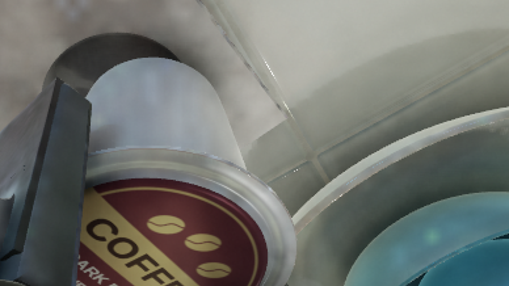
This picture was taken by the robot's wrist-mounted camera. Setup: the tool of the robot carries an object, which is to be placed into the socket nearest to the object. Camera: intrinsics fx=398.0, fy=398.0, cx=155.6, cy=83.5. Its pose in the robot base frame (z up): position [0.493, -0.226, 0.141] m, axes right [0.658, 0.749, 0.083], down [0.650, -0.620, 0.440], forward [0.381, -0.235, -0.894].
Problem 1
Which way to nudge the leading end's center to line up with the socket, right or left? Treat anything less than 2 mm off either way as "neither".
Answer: Left
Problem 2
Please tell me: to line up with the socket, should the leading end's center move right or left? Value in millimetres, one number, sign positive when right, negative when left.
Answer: -9
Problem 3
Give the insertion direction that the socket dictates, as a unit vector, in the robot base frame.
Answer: [0.00, 0.00, -1.00]
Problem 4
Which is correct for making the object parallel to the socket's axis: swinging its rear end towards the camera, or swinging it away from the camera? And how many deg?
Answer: Towards, 3.2 degrees
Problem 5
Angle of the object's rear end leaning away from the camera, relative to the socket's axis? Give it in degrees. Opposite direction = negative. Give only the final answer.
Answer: 3.2
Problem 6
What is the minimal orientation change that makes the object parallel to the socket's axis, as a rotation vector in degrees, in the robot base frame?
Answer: [-6, 1, 0]
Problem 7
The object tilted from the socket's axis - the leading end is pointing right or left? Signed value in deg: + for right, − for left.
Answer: 5.1
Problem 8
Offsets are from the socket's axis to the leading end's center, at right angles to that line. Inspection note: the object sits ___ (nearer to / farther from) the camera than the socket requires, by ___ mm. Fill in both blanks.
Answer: Farther from, 3 mm
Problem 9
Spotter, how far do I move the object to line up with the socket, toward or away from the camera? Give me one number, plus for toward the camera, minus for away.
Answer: +3 mm
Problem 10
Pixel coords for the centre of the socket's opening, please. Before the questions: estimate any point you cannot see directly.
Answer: [118, 104]
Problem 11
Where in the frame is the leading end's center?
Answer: [152, 116]
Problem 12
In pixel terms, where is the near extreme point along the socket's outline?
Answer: [111, 32]
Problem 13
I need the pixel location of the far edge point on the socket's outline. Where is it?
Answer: [124, 165]
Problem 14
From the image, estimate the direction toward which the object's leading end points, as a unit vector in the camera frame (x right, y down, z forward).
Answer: [0.00, -0.49, 0.87]
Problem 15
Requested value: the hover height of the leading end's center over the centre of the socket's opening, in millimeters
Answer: 2 mm
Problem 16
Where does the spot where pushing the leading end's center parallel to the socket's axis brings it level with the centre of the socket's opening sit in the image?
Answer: [152, 112]
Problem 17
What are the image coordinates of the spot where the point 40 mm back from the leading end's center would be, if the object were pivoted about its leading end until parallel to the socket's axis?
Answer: [169, 228]
